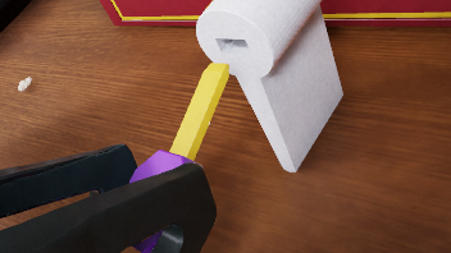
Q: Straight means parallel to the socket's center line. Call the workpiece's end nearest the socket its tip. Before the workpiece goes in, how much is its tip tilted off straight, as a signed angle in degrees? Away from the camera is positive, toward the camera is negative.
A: -17°
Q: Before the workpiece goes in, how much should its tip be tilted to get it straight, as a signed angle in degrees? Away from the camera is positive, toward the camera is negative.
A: +17°
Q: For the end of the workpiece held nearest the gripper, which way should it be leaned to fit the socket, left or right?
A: left
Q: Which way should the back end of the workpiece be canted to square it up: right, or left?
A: It should be canted left.
